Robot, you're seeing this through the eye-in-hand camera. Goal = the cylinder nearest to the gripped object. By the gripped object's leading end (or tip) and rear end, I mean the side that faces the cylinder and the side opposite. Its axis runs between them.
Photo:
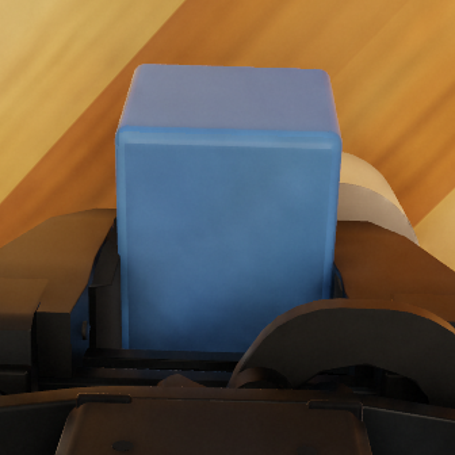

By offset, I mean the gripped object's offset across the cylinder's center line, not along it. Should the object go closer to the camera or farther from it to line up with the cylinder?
Farther
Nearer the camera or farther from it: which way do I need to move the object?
Farther from it.
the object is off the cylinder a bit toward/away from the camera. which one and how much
toward, 6.1 mm
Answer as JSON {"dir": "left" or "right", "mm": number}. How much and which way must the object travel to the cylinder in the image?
{"dir": "right", "mm": 16.8}
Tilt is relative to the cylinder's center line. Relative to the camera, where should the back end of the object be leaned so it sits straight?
Toward the camera
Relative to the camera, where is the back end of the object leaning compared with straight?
Away from the camera
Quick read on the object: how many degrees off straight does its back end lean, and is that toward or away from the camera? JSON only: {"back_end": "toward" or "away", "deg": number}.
{"back_end": "away", "deg": 10}
